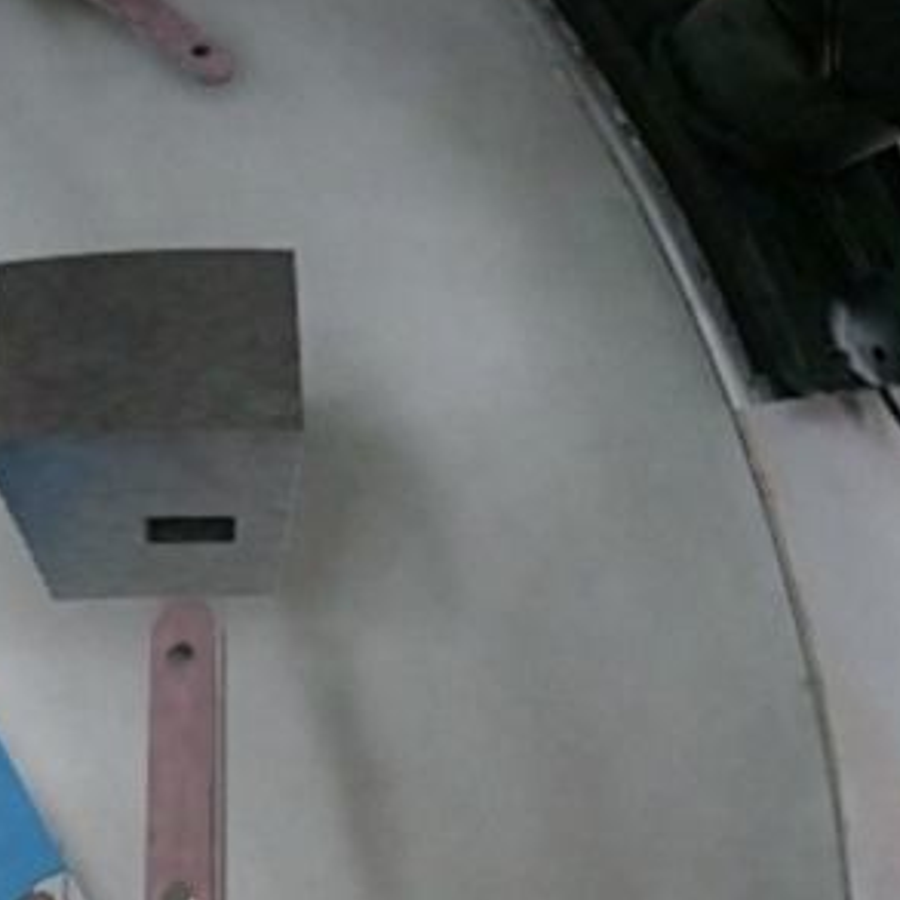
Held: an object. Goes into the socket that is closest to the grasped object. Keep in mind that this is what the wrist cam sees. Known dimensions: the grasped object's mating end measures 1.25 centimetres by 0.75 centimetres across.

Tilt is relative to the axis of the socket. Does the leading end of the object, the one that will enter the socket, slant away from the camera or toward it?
away

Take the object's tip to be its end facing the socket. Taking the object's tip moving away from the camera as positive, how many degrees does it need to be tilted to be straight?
-12°

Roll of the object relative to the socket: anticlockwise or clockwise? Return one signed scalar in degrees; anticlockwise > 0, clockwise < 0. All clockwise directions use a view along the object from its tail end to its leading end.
23

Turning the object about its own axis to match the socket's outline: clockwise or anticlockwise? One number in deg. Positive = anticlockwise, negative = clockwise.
-23

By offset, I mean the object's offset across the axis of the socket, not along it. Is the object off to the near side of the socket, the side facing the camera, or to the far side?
far

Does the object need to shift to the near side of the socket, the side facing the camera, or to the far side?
near

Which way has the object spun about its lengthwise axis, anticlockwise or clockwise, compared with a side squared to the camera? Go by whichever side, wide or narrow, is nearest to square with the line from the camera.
Anticlockwise

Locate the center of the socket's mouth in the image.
[189, 529]

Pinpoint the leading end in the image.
[188, 611]

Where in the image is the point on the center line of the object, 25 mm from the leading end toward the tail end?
[188, 727]

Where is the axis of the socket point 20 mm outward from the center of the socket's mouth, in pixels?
[189, 625]

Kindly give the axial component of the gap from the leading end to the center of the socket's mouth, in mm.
15.9

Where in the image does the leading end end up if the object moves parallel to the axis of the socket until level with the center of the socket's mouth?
[189, 537]
